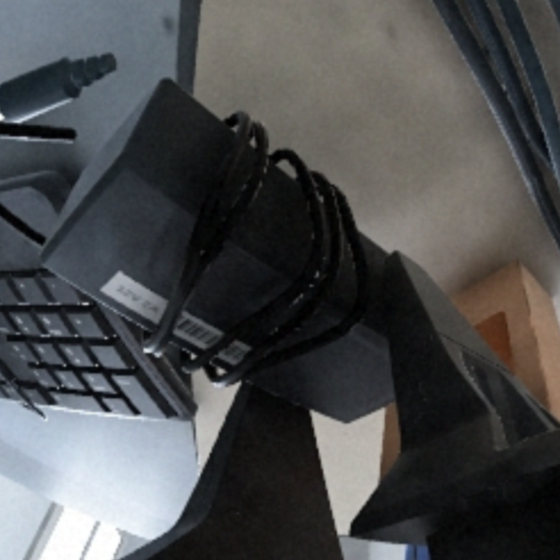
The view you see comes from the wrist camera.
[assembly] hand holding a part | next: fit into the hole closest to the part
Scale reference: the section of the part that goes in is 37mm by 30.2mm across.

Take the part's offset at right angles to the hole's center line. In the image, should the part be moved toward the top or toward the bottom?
Top
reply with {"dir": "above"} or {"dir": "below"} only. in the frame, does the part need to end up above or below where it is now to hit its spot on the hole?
{"dir": "above"}
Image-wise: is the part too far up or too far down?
Too far down
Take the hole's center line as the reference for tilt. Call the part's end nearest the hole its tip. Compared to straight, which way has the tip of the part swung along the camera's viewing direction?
Away from the camera
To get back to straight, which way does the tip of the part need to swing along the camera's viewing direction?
Toward the camera
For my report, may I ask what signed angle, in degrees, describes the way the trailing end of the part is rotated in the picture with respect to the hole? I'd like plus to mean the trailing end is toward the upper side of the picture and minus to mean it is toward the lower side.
-7°
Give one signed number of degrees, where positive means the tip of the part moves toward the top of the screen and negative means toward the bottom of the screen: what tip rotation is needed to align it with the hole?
-7
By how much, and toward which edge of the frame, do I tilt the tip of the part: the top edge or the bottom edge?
7° toward the bottom edge
